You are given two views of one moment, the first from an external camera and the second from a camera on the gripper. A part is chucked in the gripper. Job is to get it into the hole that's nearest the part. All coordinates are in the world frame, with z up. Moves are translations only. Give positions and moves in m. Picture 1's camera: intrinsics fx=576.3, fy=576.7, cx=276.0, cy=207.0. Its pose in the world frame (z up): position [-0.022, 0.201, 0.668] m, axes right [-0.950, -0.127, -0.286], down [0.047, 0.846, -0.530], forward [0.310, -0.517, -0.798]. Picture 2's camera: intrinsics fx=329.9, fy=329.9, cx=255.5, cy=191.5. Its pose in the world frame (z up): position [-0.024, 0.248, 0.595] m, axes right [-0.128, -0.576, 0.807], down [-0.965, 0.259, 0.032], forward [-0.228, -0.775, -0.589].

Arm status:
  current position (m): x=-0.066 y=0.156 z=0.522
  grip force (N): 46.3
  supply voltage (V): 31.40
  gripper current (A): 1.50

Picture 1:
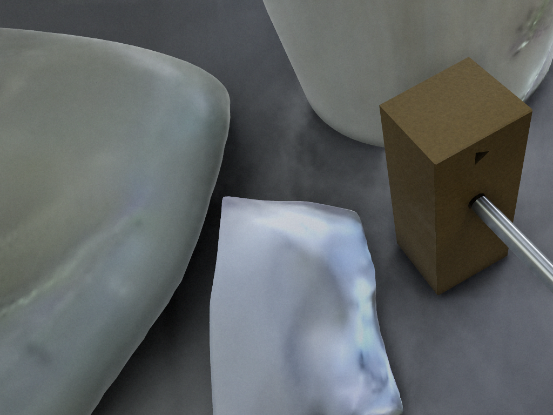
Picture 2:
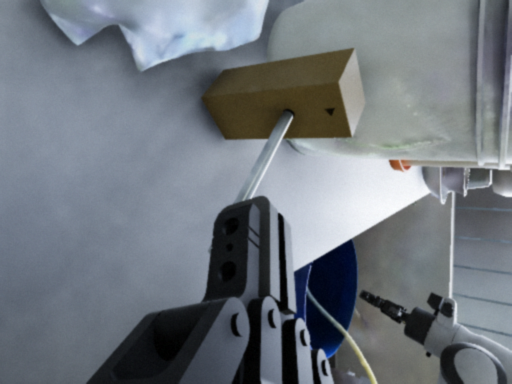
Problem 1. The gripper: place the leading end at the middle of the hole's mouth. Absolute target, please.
x=-0.065 y=0.155 z=0.522
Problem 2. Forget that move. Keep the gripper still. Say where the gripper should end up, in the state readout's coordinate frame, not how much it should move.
x=-0.066 y=0.156 z=0.522
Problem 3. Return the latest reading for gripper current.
1.50 A
